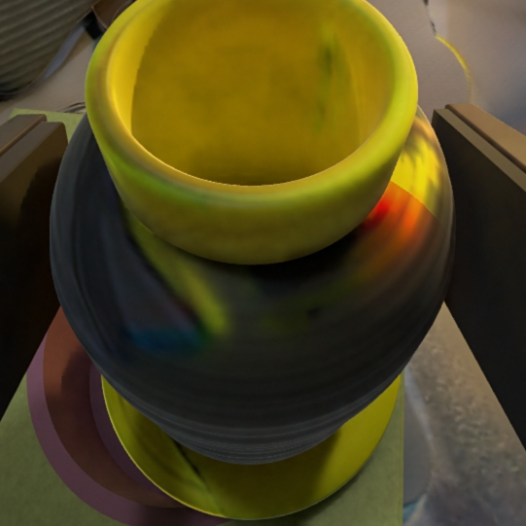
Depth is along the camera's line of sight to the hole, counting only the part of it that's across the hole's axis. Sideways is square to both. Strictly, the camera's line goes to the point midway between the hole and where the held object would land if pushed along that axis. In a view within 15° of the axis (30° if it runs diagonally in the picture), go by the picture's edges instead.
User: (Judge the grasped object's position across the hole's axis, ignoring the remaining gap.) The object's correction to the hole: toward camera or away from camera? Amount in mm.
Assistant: Away from camera, 11.8 mm.

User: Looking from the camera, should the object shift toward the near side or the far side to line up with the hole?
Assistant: Far side

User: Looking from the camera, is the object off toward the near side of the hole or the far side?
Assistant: Near side

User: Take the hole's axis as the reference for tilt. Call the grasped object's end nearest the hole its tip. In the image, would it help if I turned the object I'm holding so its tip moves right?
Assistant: Yes

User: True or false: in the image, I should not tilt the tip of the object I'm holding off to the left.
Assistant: True

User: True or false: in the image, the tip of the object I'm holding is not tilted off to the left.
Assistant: False

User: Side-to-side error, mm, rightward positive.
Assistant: 12.7 mm
